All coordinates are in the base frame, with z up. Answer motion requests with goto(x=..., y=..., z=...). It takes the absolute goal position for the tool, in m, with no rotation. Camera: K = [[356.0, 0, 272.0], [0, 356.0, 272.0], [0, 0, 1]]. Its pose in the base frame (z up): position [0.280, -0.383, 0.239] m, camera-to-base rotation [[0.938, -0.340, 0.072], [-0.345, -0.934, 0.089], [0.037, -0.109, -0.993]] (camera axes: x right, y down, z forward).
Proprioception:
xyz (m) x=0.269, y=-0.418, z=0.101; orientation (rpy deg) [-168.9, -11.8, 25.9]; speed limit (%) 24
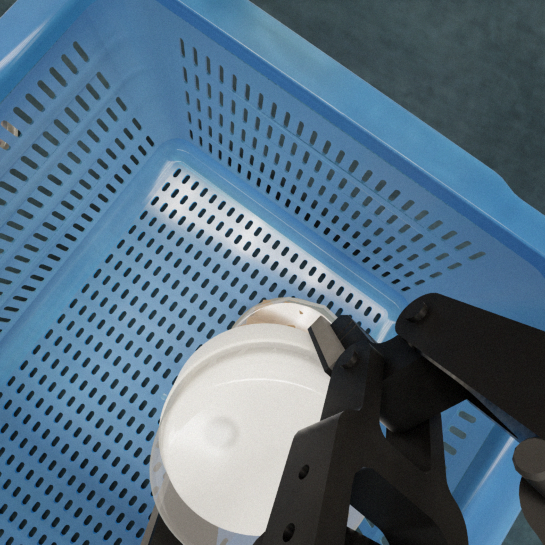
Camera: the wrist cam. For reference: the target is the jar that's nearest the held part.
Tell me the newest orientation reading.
[-168.9, -11.8, 25.9]
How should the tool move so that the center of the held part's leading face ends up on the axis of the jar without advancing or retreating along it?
goto(x=0.284, y=-0.410, z=0.101)
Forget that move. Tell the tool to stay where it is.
goto(x=0.269, y=-0.418, z=0.101)
